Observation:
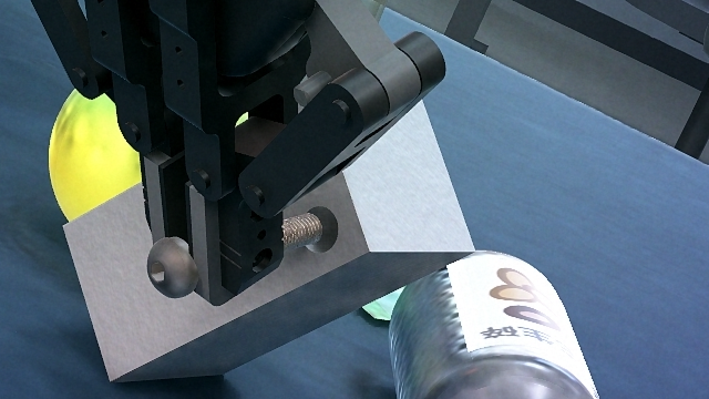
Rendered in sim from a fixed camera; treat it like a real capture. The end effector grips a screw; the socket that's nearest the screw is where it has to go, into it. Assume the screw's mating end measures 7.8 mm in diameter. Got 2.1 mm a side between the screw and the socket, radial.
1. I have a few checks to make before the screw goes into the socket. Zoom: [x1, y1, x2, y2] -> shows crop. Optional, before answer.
[260, 160, 380, 280]
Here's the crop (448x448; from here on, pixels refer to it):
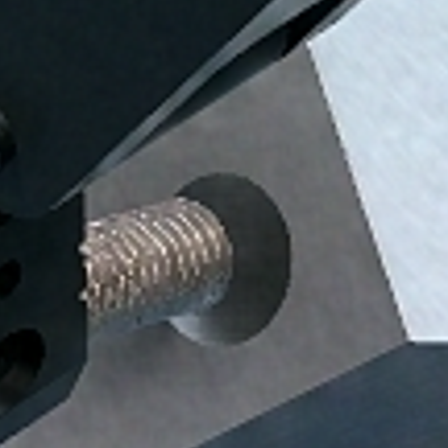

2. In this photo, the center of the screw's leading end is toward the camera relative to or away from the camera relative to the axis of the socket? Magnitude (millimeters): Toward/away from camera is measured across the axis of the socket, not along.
away, 0.4 mm

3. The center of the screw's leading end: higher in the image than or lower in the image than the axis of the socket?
higher

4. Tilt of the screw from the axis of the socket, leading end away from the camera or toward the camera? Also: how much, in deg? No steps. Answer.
toward, 7°

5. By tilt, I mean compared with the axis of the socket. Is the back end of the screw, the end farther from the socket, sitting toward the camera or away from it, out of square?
Away from it

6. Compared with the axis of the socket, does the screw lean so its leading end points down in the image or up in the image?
up

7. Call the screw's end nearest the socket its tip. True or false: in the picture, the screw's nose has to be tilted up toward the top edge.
False
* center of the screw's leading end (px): (198, 250)
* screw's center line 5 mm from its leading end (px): (148, 265)
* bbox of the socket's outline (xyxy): [150, 173, 292, 346]
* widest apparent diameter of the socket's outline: 174 px
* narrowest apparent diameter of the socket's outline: 141 px
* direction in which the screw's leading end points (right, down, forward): [0.66, -0.19, 0.72]
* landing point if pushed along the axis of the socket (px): (215, 251)
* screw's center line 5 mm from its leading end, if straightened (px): (154, 250)
